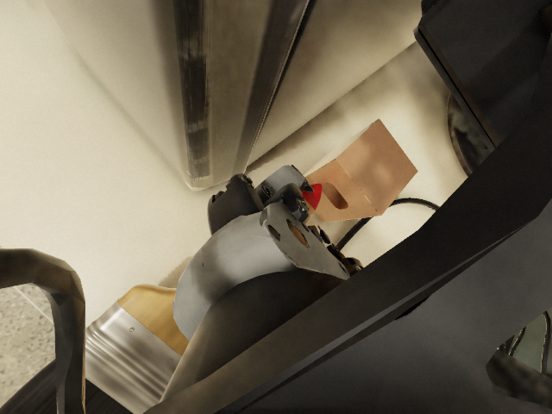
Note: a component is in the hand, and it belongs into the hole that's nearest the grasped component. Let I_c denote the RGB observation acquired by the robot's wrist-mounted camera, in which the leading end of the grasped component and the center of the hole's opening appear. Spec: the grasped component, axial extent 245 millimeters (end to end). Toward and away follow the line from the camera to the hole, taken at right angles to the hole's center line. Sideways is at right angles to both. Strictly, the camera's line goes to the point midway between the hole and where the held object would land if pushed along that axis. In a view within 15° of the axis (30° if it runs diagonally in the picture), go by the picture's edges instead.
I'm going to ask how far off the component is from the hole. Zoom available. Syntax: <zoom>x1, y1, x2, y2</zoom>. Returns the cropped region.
<zoom>290, 140, 390, 240</zoom>
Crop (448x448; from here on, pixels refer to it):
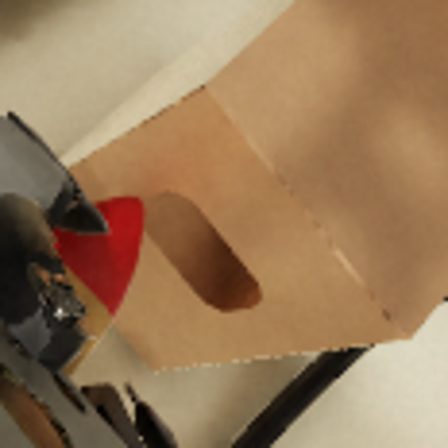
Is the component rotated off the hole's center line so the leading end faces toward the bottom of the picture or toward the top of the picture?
Up
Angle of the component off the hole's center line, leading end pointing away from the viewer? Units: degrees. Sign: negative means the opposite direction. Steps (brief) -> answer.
If it were straight, the component would be seen about 58° from end-on
It's seen about 58° from end-on
Its back end leans 58 - 58 = 0°
Answer: 0
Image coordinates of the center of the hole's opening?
(197, 253)
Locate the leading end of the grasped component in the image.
(137, 200)
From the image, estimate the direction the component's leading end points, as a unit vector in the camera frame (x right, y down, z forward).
[0.64, -0.69, 0.33]
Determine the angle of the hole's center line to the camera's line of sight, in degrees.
58 degrees
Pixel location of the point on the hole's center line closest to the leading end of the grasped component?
(194, 256)
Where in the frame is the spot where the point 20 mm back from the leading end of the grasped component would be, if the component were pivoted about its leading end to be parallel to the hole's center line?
(72, 262)
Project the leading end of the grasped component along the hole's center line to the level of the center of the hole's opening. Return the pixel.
(140, 198)
